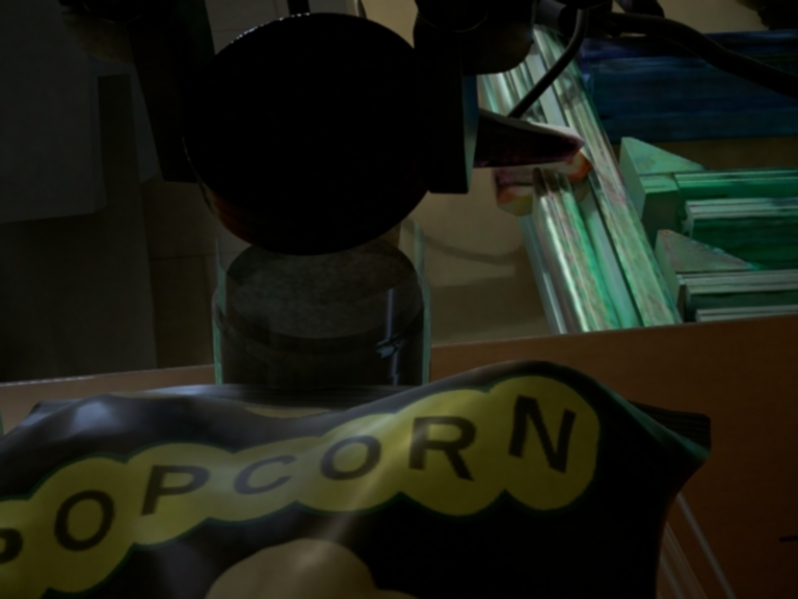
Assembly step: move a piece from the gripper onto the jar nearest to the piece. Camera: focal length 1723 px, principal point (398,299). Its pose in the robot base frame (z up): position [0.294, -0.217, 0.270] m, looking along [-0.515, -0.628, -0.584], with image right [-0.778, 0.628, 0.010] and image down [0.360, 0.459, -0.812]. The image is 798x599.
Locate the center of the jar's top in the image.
(321,280)

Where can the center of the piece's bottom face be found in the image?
(319,152)

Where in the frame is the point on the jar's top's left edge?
(223,282)

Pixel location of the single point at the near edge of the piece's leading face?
(329,254)

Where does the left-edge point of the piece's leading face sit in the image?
(197,166)

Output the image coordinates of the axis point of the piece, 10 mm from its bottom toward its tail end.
(309,118)

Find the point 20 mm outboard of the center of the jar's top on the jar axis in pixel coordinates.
(319,190)

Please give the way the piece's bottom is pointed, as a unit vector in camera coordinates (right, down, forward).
[0.13, 0.53, 0.84]

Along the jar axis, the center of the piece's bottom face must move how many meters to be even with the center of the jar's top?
0.0283 m

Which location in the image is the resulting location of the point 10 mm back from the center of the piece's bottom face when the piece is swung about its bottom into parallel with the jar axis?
(318,103)

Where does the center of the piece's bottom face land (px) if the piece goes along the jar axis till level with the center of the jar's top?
(321,281)

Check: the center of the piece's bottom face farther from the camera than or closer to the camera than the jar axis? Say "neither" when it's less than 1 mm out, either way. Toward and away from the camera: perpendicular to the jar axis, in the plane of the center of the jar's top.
neither

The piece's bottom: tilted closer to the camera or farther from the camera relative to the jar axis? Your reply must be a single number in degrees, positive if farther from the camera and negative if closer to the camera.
22

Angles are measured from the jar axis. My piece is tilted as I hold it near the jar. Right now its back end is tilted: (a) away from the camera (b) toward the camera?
b

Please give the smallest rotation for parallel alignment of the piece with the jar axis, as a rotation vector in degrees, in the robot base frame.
[12, -20, 0]

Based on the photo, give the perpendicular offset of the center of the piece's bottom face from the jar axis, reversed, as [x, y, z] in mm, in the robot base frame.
[-0.2, -0.5, 0.0]

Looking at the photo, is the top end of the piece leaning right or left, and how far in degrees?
Left, 9°

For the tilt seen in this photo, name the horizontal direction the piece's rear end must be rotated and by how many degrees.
Right, 9°

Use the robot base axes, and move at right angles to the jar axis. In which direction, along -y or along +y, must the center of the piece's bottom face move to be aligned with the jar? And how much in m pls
-y, 0.0005 m
